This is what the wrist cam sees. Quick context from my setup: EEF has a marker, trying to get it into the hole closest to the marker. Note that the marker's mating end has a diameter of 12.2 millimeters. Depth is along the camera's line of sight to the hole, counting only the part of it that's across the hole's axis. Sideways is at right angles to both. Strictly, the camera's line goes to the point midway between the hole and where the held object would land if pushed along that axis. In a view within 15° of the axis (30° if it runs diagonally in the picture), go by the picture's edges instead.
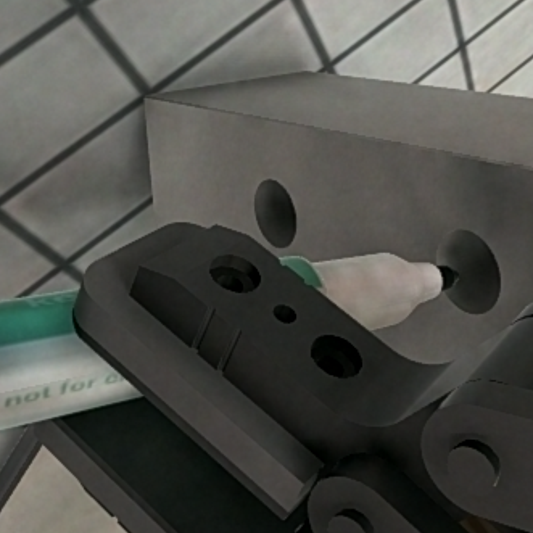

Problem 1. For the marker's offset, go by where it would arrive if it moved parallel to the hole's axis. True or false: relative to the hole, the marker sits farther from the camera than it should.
True
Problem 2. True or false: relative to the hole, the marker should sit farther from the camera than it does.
False
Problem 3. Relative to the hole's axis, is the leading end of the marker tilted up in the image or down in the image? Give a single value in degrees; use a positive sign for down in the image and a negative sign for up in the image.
7
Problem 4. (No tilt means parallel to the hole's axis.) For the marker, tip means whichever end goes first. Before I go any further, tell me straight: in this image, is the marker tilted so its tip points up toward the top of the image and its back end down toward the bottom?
No
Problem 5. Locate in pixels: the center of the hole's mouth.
(467, 272)
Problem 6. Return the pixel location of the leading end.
(457, 275)
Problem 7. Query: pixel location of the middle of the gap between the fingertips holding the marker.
(145, 349)
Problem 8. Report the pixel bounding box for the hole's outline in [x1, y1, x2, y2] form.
[435, 229, 500, 314]
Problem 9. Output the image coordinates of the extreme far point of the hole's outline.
(440, 282)
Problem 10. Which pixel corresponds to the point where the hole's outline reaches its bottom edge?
(483, 313)
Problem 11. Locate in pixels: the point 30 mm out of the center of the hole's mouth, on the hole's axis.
(338, 322)
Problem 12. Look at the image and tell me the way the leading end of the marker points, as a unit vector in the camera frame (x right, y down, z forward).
[0.73, -0.03, 0.68]
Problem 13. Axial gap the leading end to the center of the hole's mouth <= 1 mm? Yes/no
yes
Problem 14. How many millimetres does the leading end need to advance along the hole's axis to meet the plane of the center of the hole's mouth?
0.4 mm
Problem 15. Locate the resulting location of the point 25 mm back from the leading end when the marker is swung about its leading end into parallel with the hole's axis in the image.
(351, 316)
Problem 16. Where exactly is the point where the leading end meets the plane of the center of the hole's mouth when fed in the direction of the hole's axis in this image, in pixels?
(458, 274)
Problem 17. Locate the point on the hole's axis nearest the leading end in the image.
(465, 272)
